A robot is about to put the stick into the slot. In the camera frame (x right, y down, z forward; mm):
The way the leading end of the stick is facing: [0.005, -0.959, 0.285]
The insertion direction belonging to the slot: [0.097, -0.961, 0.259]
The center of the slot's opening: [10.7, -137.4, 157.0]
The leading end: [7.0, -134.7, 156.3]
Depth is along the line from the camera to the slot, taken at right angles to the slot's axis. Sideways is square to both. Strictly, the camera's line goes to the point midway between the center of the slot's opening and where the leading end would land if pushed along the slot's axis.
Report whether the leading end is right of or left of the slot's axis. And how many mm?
3 mm left
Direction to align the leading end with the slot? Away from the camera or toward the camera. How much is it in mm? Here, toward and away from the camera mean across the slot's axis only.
0 mm
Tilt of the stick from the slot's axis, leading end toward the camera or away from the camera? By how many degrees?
2 deg away
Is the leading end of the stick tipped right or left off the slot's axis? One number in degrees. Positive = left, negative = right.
5
